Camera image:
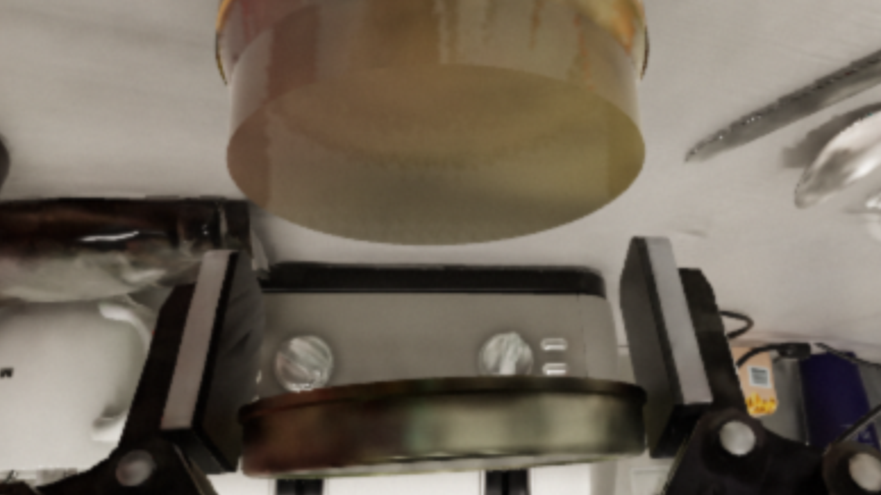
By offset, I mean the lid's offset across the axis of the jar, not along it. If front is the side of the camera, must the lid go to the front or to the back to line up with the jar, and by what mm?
To the front, 29.1 mm.
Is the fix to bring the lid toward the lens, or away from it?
Toward the lens, 29.1 mm.
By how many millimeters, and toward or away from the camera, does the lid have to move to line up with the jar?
29.1 mm toward the camera.
